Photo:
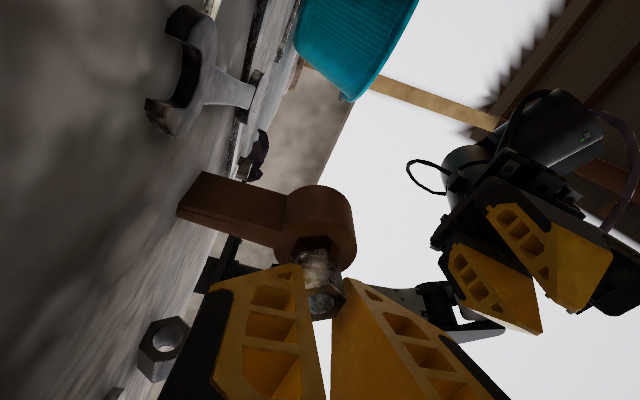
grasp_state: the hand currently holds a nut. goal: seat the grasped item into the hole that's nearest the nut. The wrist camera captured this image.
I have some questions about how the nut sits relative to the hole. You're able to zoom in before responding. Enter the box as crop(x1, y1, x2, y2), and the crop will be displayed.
crop(230, 200, 370, 340)
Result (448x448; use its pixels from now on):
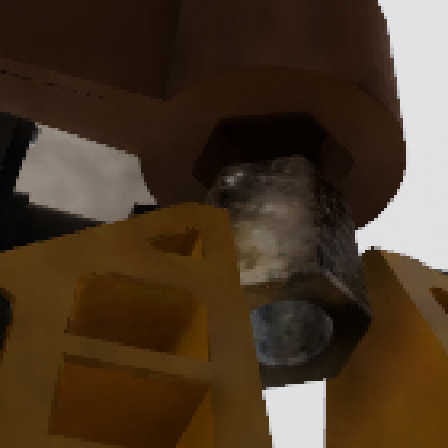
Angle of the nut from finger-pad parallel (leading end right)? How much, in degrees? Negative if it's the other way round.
0
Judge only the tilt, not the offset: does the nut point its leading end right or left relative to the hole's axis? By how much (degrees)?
Left, 5°
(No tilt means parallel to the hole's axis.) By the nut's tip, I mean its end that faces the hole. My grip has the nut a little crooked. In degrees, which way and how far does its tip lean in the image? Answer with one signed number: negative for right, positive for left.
5°
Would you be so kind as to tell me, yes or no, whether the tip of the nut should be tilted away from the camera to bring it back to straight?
No
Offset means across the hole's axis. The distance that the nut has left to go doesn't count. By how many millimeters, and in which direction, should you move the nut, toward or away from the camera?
5.7 mm toward the camera
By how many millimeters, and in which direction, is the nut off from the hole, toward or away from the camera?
5.7 mm away from the camera
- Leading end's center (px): (271, 213)
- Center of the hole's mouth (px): (273, 167)
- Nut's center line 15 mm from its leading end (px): (282, 306)
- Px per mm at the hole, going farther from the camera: 5.6
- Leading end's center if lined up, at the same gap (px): (272, 182)
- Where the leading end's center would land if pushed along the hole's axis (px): (272, 198)
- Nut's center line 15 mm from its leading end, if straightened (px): (269, 317)
